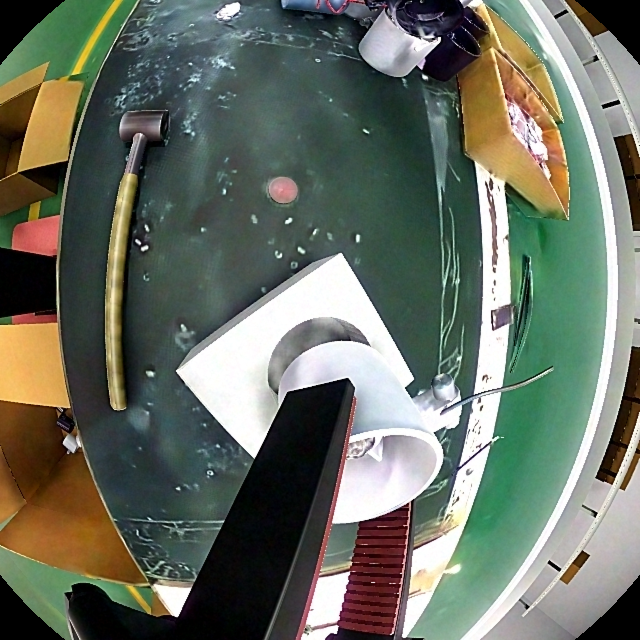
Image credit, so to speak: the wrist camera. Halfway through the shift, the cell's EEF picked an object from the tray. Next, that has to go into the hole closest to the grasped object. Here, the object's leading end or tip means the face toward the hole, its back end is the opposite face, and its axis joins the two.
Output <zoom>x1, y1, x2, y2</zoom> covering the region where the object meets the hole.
<zoom>200, 230, 490, 520</zoom>
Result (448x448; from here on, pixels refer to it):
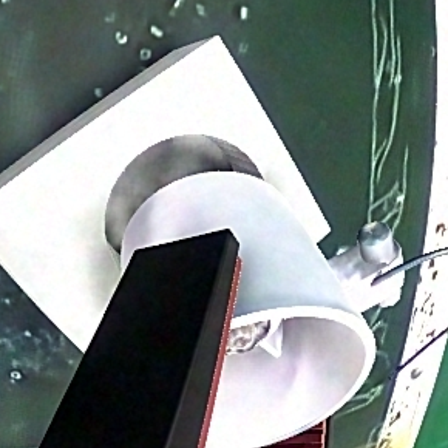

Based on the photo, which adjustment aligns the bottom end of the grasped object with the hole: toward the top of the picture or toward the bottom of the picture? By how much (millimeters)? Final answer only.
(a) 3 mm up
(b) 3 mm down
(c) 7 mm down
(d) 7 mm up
d

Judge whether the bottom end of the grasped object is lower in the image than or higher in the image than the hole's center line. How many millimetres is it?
Lower, 7 mm

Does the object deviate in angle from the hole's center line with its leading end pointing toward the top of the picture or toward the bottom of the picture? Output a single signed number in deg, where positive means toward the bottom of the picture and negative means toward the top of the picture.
-17

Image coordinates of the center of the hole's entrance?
[191, 221]

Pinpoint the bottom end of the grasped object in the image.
[211, 249]

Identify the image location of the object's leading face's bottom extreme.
[205, 311]

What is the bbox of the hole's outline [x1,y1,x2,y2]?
[104, 134, 268, 299]

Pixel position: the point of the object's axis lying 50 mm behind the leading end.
[251, 379]

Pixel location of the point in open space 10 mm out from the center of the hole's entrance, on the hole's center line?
[201, 229]

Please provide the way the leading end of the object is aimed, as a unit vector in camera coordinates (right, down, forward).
[-0.14, -0.39, 0.91]

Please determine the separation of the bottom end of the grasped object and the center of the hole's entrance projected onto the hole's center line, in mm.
11 mm

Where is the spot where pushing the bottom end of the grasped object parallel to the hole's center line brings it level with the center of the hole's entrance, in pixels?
[200, 239]
